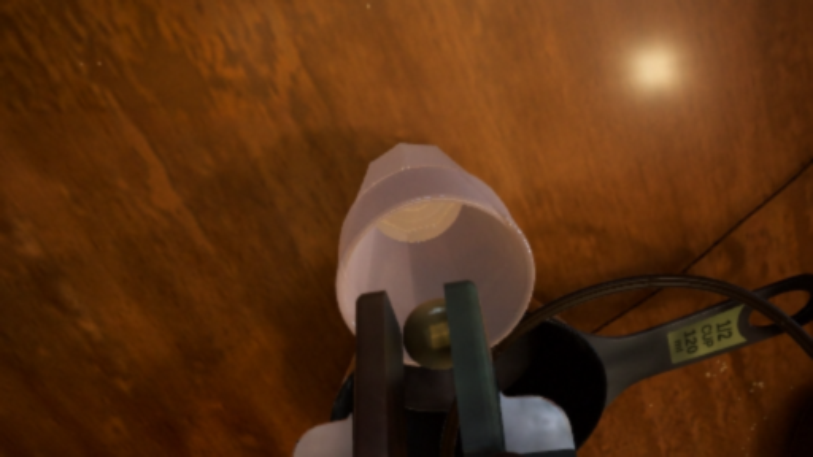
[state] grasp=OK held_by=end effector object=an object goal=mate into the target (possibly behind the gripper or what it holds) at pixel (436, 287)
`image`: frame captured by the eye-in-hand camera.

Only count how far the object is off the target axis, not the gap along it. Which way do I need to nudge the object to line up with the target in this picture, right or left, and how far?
Right, 2.0 mm

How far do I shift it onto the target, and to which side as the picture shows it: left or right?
2.0 mm to the right

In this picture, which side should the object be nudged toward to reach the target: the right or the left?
It should be nudged toward the right.

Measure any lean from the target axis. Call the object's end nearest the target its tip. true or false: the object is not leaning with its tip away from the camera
false

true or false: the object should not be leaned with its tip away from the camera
true

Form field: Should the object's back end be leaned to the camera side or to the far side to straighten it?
The back end should be leaned 4° to the far side.
